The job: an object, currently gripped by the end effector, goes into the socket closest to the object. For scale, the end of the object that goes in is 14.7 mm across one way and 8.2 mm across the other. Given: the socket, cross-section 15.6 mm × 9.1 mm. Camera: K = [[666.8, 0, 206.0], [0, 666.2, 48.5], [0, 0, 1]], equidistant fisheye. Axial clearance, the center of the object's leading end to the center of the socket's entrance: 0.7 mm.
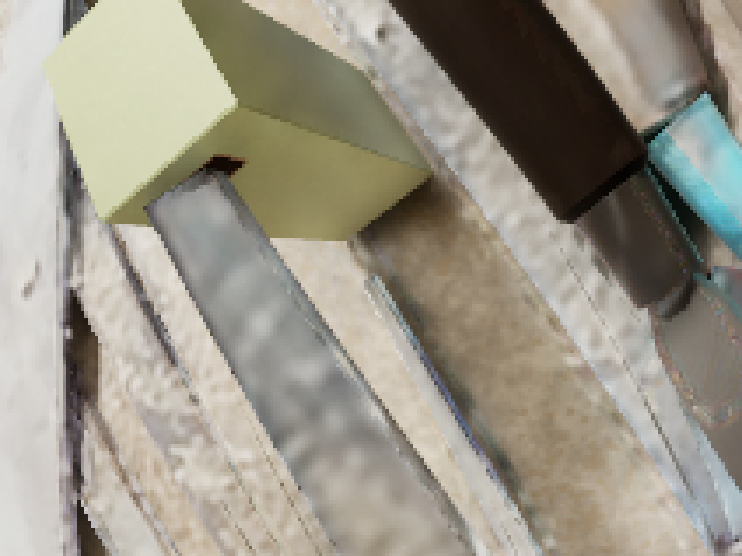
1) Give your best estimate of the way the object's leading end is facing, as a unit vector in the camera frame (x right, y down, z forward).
[-0.49, -0.70, 0.53]

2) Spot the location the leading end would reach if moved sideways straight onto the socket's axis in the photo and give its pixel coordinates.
[201, 188]

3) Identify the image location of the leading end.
[182, 187]

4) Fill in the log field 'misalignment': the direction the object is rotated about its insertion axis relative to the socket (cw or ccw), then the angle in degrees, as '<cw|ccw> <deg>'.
cw 10

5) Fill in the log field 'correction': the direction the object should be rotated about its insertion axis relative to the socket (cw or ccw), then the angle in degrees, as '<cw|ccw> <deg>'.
ccw 10

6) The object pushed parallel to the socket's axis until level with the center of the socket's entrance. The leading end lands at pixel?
[181, 184]

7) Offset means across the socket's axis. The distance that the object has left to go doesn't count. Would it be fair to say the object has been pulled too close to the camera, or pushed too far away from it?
pulled

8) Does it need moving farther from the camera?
Yes.

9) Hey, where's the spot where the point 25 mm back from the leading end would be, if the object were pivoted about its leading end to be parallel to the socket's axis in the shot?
[245, 315]

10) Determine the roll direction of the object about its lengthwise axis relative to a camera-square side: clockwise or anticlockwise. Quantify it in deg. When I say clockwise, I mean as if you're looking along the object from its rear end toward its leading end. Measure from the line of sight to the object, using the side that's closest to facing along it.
19 degrees anticlockwise

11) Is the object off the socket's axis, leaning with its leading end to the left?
yes

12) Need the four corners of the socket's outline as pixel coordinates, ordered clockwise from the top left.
[154, 207], [215, 155], [246, 162], [186, 211]

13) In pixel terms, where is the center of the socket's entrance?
[200, 185]

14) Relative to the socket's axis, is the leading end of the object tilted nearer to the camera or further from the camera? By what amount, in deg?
2 degrees nearer

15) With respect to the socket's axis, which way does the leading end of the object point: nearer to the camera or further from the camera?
nearer
